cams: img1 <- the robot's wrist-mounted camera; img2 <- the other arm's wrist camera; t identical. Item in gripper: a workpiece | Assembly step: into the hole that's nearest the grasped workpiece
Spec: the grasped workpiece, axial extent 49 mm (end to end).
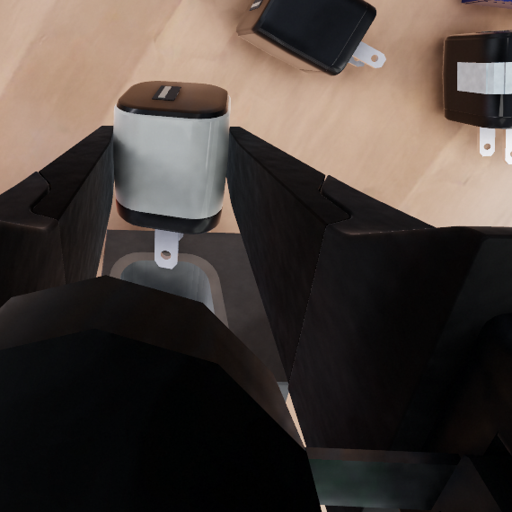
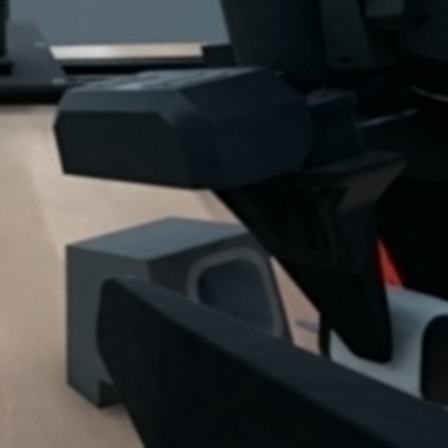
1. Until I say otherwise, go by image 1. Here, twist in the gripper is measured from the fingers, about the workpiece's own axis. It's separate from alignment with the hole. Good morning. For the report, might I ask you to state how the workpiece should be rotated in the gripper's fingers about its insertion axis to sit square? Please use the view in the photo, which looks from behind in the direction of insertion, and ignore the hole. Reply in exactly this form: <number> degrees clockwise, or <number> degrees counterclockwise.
13 degrees counterclockwise

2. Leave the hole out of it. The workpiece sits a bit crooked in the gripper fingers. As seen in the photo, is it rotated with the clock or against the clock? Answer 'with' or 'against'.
with

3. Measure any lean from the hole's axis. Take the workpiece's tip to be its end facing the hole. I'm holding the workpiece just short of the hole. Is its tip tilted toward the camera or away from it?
Toward the camera.

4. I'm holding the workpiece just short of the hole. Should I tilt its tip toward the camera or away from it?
Away from the camera.

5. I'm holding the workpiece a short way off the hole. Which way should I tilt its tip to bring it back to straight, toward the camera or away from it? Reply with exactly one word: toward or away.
away

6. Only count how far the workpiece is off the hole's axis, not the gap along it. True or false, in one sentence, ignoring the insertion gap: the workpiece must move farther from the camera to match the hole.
True, it must move farther from the camera.

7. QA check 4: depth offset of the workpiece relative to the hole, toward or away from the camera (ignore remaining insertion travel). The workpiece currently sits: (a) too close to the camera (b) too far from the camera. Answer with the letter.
a

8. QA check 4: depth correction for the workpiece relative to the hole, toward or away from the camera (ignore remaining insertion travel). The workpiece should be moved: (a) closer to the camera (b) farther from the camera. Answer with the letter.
b
